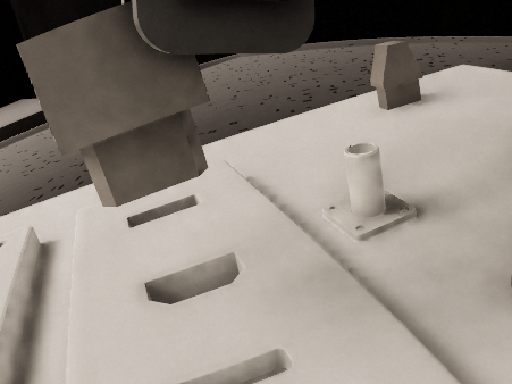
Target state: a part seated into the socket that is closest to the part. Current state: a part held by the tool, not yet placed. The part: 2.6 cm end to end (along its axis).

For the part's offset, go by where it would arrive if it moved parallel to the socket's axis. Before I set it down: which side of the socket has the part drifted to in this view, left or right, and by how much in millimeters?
Left, 1.6 millimeters
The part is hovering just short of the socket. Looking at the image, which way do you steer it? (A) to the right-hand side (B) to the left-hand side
A
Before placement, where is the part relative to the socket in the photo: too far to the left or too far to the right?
It's too far to the left.
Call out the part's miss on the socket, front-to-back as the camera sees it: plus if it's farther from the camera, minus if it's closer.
-7.0 mm
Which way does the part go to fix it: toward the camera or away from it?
Away from the camera, 7.0 mm.
